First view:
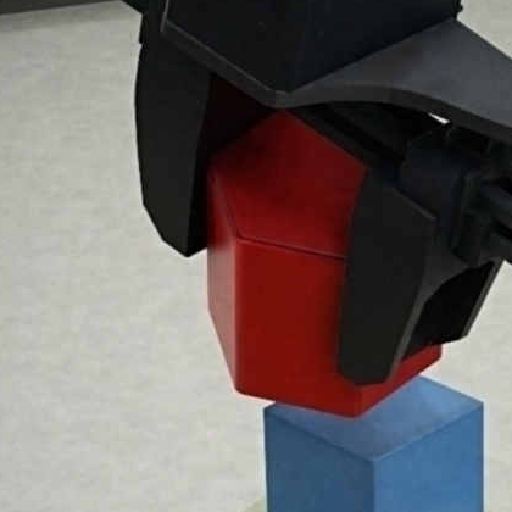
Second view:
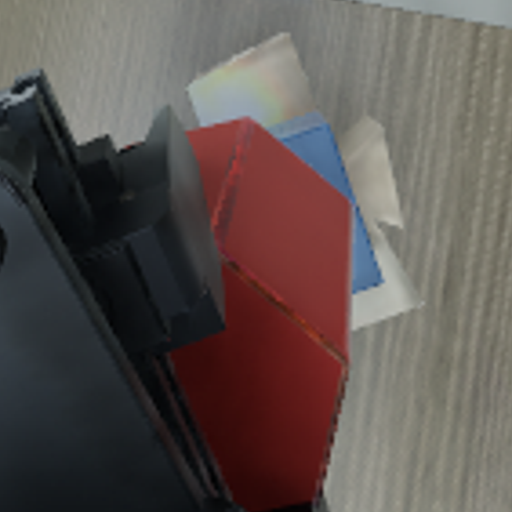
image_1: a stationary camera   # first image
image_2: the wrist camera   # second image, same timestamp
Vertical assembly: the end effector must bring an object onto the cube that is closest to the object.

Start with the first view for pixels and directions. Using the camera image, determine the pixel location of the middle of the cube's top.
[373, 404]
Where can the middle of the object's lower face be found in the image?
[324, 332]
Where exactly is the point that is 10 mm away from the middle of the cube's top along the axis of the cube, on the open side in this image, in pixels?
[372, 357]
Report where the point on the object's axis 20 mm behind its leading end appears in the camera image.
[325, 257]
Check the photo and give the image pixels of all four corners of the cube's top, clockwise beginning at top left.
[259, 408], [372, 352], [486, 401], [373, 460]
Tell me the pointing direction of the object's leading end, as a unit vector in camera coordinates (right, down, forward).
[-0.02, 0.69, 0.72]
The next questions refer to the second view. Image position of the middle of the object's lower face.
[225, 236]
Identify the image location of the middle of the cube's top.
[277, 229]
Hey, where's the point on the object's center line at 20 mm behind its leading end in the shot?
[207, 306]
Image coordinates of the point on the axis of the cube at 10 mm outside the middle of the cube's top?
[278, 240]
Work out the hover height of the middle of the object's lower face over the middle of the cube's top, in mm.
16.7
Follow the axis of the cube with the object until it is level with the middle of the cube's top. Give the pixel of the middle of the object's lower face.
[227, 217]
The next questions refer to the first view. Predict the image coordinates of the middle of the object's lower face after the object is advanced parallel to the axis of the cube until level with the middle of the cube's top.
[326, 411]
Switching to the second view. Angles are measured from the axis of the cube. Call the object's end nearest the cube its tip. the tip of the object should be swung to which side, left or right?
left
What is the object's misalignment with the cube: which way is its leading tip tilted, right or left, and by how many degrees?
Right, 6 degrees
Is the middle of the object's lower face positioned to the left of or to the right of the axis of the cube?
Left
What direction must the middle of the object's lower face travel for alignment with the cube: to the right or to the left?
Right
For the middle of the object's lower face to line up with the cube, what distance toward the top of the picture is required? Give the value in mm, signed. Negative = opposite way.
-1.9
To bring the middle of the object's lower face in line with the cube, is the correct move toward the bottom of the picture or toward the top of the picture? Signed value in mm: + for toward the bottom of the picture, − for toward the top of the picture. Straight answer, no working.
1.9
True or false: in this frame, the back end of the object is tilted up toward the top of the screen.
False
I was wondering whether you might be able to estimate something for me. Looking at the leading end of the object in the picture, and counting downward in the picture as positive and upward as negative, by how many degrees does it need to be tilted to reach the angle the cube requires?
+18°
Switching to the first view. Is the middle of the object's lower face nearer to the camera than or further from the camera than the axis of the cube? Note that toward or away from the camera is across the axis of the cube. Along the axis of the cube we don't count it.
Nearer
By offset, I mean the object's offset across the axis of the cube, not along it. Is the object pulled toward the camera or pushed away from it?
pulled
